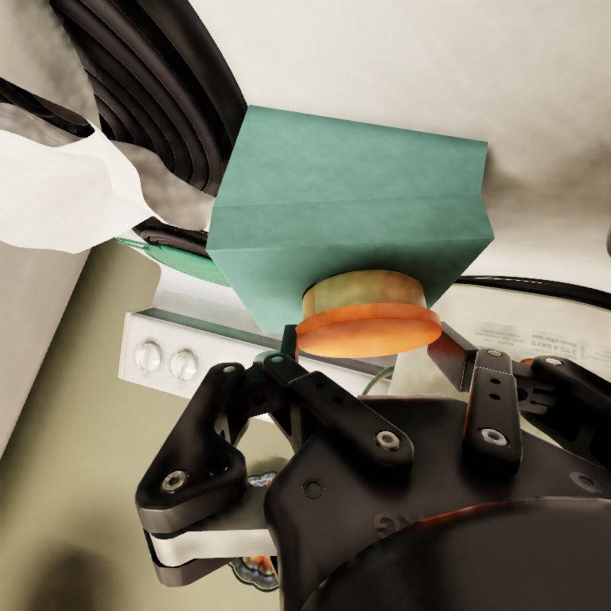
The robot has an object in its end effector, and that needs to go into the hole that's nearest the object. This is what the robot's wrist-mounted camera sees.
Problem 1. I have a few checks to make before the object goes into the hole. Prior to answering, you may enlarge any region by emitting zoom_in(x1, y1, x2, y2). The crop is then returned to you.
zoom_in(240, 200, 440, 400)
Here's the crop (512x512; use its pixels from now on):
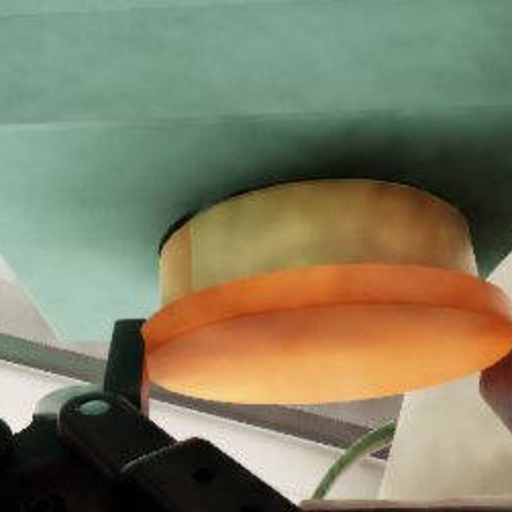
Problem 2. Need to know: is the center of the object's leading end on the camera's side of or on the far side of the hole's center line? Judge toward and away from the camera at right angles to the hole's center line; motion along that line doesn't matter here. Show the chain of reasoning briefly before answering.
Leading end at (308,250), hole at (308,252)
Gap along the axis ≈ 1.0 mm
Pushed straight in, it lands at (307,246)
Its miss has a component of 6.4 px towards the camera
Scale that way ≈ 1.74 px/mm
Offset = 6.4 / 1.74 = 3.7 mm
Answer: Camera's side
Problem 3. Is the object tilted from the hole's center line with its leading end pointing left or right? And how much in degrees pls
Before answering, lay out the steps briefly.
Leading end at (308,250)
20 mm back along its center line: (317,332)
If it were straight, that would be at (315,333)
The difference has a component of 1.7 px right
At about 4.65 px/mm, that's 1.7 / 4.65 = 0.4 mm
Its tail end leans asin(0.4 / 20) = 1° that way, so its leading end points left
Answer: Left, 1 degree
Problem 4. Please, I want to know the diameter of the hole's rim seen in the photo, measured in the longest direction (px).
312 px
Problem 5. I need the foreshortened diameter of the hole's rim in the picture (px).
126 px
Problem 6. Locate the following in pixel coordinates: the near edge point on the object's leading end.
(301,177)
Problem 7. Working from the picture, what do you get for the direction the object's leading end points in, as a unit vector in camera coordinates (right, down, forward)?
[-0.02, -0.92, 0.39]
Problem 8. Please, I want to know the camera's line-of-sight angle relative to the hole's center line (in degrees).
66 degrees
